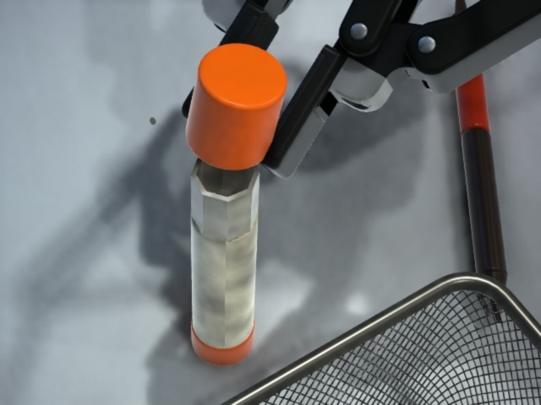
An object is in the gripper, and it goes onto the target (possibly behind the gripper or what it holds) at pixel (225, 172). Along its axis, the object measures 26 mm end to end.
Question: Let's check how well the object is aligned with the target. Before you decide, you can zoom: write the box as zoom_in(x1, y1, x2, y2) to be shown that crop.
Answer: zoom_in(110, 30, 350, 270)
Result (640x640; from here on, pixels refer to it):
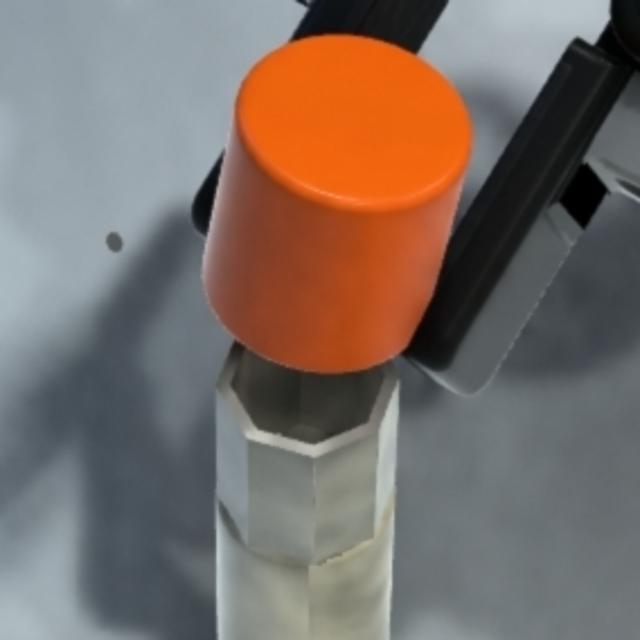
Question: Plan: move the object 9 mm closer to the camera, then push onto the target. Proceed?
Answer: Not yet. Swing the object's back end 7.9° left and 6.9° closer to the camera, pivoting on its leading end. Then make that move, and slide it straight on.
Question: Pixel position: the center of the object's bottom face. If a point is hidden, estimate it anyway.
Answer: [315, 289]
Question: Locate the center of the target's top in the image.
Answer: [307, 379]
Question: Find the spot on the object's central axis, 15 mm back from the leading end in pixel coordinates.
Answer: [337, 193]
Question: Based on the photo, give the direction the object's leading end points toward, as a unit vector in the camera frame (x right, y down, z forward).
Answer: [-0.17, 0.63, 0.76]
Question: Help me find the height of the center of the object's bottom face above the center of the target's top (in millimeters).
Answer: 4
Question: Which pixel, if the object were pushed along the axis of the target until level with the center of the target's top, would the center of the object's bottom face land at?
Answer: [314, 309]
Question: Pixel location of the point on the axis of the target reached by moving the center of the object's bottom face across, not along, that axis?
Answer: [307, 359]
